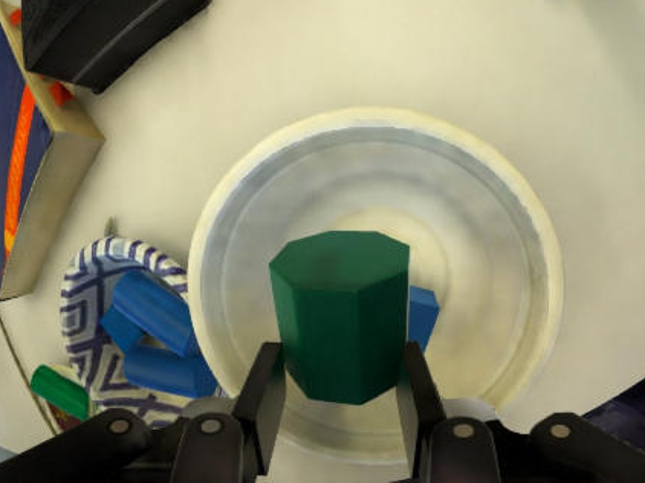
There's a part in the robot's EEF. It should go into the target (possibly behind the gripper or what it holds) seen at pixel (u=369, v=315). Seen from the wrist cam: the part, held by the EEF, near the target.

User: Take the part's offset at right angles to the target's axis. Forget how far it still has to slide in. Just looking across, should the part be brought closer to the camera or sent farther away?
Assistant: farther away

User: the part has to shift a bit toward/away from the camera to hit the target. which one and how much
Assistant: away, 12.6 mm

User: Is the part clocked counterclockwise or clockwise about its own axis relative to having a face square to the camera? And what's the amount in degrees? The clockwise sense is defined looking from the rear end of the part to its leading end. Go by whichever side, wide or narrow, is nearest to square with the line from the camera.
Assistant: 20 deg counterclockwise

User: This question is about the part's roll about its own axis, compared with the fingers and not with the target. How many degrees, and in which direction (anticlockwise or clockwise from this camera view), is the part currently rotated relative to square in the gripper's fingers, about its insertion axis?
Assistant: 3°, anticlockwise

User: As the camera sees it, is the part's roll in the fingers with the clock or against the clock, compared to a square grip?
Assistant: against the clock

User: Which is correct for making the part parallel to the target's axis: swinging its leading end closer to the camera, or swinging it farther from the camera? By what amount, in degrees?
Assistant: 14 deg farther

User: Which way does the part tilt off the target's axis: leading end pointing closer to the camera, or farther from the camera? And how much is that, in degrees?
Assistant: 14 deg closer

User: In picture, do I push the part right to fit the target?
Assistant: Yes

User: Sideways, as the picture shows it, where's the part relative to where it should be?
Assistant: Too far left
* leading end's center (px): (356, 282)
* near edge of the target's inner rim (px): (425, 132)
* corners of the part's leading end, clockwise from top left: (326, 229), (381, 230), (382, 329), (334, 326)
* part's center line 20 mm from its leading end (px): (344, 314)
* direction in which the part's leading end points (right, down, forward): [0.23, -0.25, 0.94]
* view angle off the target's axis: 21 deg
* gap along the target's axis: 0.56 cm
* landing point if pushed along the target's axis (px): (358, 278)
